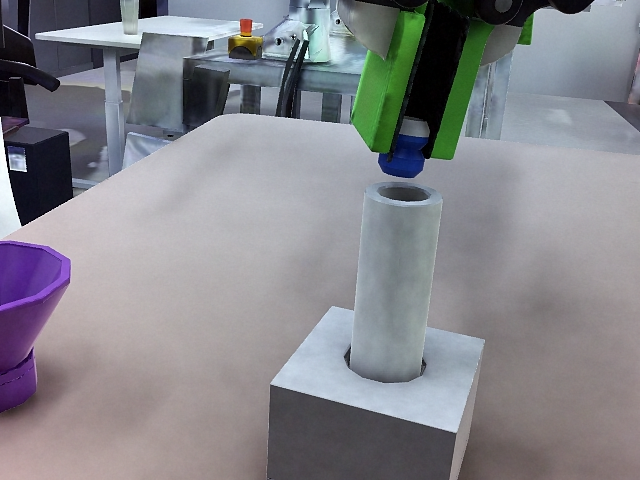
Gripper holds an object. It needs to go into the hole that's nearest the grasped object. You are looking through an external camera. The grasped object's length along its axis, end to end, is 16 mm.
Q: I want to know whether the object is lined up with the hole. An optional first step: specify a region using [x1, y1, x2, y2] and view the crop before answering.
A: [330, 80, 470, 220]
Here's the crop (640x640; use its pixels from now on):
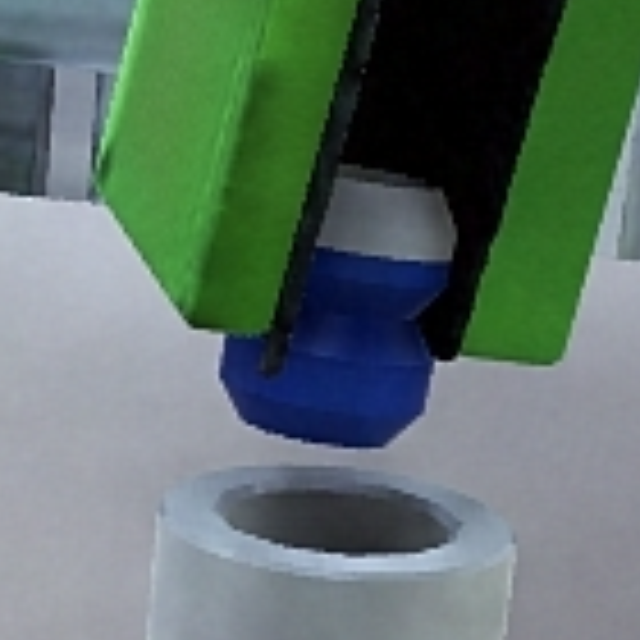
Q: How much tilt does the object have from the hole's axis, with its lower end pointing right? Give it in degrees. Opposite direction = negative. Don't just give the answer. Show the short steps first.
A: Lower end at [313, 429]
10 mm back along its center line: [344, 271]
If it were straight, that would be at [330, 272]
The difference has a component of 14.1 px right
At about 16.38 px/mm, that's 14.1 / 16.38 = 0.9 mm
Its top leans asin(0.9 / 10) = 5° that way, so its lower end points left
=> -5
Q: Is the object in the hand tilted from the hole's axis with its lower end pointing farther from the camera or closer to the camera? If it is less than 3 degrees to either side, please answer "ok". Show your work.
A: Lower end at [313, 429]
10 mm back along its center line: [344, 271]
If it were straight, that would be at [330, 272]
The difference has a component of 3.9 px farther from the camera
At about 3.74 px/mm, that's 3.9 / 3.74 = 1.0 mm
Its top leans asin(1.0 / 10) = 6° that way, so its lower end points closer to the camera
=> closer
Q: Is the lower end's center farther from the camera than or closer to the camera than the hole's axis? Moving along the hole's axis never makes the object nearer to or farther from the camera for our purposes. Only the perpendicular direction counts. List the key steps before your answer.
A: Lower end at [313, 429], hole at [336, 516]
Gap along the axis ≈ 4.0 mm
Pushed straight in, it lands at [307, 490]
Its miss has a component of 22.7 px farther from the camera
Scale that way ≈ 4.77 px/mm
Offset = 22.7 / 4.77 = 4.8 mm
=> farther
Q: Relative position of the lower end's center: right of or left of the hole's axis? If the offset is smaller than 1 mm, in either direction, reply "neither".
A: left
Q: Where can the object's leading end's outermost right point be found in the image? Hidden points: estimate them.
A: [406, 446]
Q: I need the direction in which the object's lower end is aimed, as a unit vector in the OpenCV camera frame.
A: [-0.16, 0.95, 0.28]
